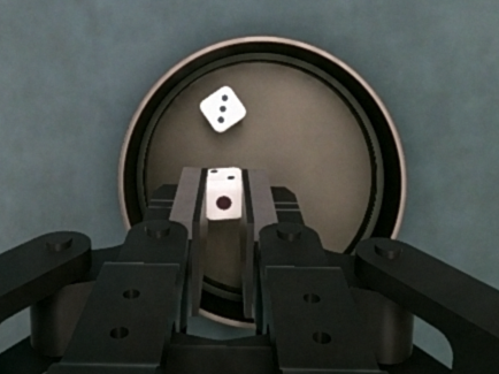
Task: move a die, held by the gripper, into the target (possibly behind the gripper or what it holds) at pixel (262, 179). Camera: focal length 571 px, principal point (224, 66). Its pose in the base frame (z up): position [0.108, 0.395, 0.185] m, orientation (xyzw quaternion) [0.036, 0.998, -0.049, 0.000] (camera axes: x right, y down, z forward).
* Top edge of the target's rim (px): (261, 40)
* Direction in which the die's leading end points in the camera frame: [0.01, -0.25, 0.97]

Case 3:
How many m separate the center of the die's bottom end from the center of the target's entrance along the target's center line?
Hard to tell when looking along the axis: probably 0.0000 to 0.0140 m. A side view would settle it.
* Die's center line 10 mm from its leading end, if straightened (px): (224, 187)

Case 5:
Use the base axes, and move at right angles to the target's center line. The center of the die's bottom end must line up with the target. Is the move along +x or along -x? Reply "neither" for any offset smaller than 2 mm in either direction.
-x

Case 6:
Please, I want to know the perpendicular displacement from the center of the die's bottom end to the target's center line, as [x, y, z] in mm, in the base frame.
[-10.9, -0.2, 0.0]

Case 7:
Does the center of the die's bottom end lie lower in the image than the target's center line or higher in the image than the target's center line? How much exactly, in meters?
0.0010 m lower

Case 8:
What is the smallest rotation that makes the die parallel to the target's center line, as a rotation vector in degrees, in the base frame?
[20, -2, 0]

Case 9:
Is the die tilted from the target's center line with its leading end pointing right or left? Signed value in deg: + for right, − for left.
0

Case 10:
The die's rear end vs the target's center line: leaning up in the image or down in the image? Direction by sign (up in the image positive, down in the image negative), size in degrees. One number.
-20

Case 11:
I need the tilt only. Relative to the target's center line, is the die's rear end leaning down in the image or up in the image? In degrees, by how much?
20° down
